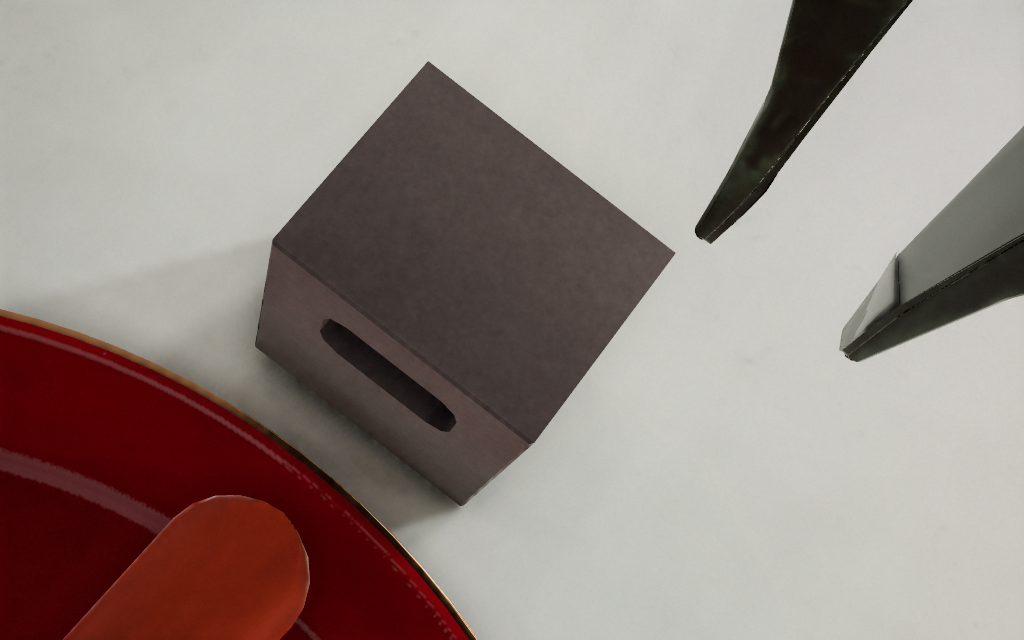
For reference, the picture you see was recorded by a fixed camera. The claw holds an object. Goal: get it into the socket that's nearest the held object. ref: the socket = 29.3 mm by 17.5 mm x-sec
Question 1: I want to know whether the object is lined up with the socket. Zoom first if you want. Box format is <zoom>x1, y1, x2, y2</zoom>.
<zoom>70, 180, 530, 640</zoom>
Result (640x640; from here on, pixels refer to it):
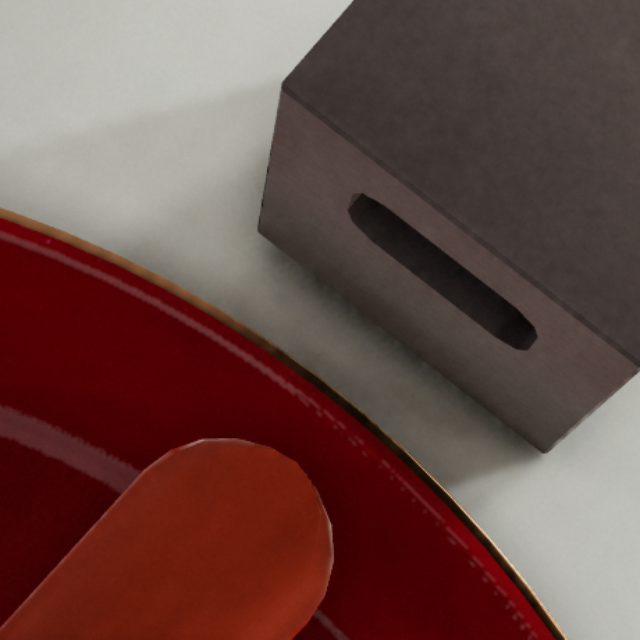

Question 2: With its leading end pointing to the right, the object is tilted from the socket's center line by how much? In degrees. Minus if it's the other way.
4

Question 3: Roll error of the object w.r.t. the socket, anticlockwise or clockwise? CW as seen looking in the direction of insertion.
anticlockwise

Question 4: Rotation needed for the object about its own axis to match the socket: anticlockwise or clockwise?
clockwise

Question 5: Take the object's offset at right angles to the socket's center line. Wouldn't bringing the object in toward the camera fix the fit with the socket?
Yes

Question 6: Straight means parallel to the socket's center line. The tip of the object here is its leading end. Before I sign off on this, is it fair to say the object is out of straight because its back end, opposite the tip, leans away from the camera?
Yes

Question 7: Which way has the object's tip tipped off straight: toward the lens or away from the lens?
Toward the lens, by 2°.
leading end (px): [297, 471]
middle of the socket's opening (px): [441, 273]
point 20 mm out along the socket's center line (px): [342, 395]
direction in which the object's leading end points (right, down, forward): [0.65, -0.70, 0.30]
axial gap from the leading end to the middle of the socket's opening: 30.1 mm
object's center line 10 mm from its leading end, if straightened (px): [245, 535]
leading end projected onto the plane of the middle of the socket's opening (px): [444, 287]
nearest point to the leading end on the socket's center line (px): [291, 460]
